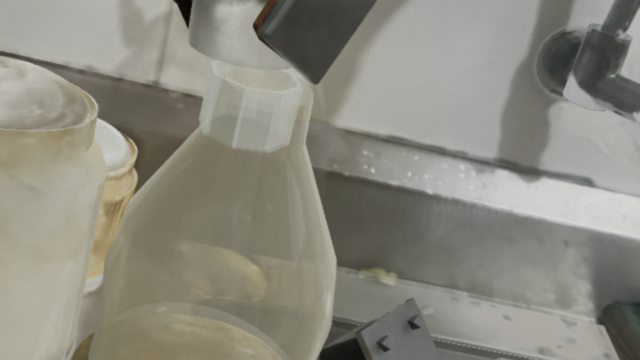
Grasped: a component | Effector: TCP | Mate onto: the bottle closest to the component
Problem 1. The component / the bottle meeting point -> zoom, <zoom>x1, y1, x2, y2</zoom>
<zoom>150, 0, 370, 220</zoom>
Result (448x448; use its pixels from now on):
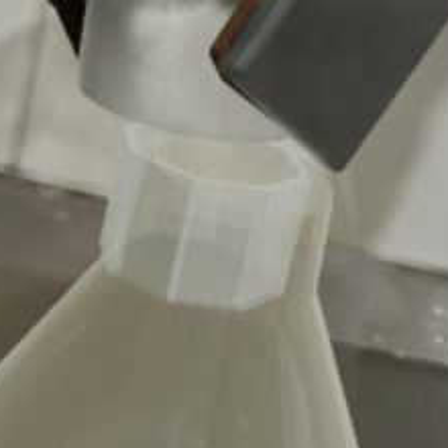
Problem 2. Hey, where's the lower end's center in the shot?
(196, 96)
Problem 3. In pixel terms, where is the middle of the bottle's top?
(217, 151)
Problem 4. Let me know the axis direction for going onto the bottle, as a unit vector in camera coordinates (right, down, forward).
[-0.24, 0.88, 0.40]
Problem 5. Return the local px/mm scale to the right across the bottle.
8.0
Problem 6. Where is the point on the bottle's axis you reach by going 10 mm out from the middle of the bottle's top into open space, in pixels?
(234, 76)
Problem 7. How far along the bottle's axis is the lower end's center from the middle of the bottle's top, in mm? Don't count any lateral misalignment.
6.4 mm
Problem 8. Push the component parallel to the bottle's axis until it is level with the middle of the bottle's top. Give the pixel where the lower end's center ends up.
(185, 144)
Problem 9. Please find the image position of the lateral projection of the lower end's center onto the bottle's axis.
(228, 104)
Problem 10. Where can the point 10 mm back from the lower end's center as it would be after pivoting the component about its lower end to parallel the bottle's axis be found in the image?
(213, 19)
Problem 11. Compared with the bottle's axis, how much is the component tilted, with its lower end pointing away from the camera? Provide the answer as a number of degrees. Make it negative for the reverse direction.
1
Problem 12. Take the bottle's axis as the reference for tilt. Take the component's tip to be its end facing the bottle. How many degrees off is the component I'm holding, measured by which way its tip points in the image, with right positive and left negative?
3°
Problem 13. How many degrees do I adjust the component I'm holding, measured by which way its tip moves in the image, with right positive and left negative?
-3°
